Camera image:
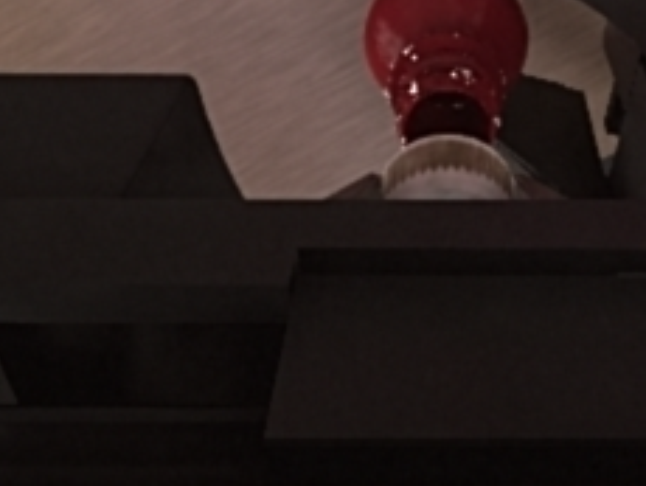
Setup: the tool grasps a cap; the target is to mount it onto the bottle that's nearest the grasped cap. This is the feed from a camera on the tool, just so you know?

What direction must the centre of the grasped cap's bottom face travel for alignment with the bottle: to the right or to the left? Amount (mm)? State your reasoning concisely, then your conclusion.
Leading end at [446, 189], bottle at [447, 128]
Gap along the axis ≈ 19.5 mm
Pushed straight on, it lands at [445, 138]
Its miss has a component of 2.1 px to the left
Scale that way ≈ 3.94 px/mm
Offset = 2.1 / 3.94 = 0.5 mm
=> right, 0.5 mm
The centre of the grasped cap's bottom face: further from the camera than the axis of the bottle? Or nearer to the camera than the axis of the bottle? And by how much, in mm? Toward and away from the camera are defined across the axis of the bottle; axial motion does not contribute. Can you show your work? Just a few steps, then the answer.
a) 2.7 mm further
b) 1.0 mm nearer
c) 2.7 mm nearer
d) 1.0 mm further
Leading end at [446, 189], bottle at [447, 128]
Gap along the axis ≈ 19.5 mm
Pushed straight on, it lands at [445, 138]
Its miss has a component of 9.5 px further from the camera
Scale that way ≈ 3.49 px/mm
Offset = 9.5 / 3.49 = 2.7 mm
=> a
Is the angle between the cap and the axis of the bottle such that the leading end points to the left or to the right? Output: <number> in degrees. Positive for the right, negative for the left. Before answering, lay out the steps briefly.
Leading end at [446, 189]
10 mm back along its center line: [447, 223]
If it were straight, that would be at [446, 220]
The difference has a component of 0.4 px to the right
At about 4.69 px/mm, that's 0.4 / 4.69 = 0.1 mm
Its rear end leans asin(0.1 / 10) = 1° that way, so its leading end points to the left
=> -1
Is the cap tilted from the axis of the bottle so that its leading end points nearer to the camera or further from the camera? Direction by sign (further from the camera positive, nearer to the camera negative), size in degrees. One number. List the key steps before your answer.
If it were straight, the cap would be seen about 37° from end-on
It's seen about 43° from end-on
Its rear end leans 43 - 37 = 6° further from the camera, so its leading end points nearer to the camera
=> -6
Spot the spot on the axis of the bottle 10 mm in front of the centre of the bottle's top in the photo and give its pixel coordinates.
[448, 152]
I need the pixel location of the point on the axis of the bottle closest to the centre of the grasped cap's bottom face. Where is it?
[448, 178]
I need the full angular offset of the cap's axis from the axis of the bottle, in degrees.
5°
